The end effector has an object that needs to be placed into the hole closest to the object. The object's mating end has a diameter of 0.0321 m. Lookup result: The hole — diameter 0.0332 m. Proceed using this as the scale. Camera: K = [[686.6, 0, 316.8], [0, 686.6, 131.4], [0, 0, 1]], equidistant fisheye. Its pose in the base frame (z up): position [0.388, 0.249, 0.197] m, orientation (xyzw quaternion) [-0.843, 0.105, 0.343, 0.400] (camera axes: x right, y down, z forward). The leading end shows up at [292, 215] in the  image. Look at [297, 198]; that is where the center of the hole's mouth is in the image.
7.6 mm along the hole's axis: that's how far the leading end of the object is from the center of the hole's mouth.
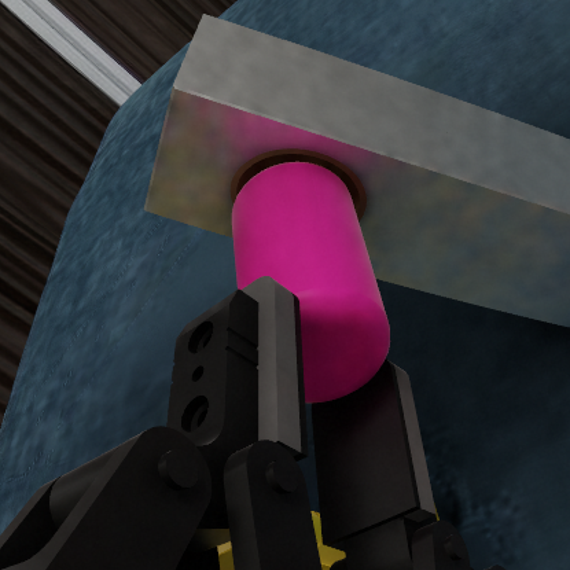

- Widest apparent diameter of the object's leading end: 122 px
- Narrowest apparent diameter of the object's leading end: 102 px
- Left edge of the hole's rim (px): [236, 188]
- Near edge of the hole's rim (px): [304, 154]
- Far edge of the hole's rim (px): [291, 237]
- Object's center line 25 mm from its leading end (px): [307, 272]
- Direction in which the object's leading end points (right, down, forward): [-0.17, -0.42, 0.89]
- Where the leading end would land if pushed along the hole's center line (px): [296, 194]

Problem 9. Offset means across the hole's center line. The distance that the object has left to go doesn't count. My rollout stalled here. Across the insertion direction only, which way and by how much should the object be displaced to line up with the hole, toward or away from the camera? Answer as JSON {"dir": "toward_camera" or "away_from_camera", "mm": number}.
{"dir": "away_from_camera", "mm": 1.6}

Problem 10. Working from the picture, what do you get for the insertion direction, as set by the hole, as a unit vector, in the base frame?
[0.00, 1.00, 0.00]

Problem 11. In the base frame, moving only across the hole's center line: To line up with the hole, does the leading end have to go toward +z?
No

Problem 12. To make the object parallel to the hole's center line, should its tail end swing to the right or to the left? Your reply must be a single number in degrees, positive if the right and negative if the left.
-13

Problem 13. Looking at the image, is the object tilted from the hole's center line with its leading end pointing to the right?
No

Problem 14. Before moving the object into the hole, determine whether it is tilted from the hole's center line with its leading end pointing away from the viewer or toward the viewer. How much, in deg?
18° away

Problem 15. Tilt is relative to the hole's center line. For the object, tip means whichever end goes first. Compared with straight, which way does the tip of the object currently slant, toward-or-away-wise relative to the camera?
Away from the camera

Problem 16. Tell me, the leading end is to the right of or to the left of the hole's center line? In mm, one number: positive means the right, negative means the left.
-0.6

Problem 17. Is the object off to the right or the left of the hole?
It's off to the left.
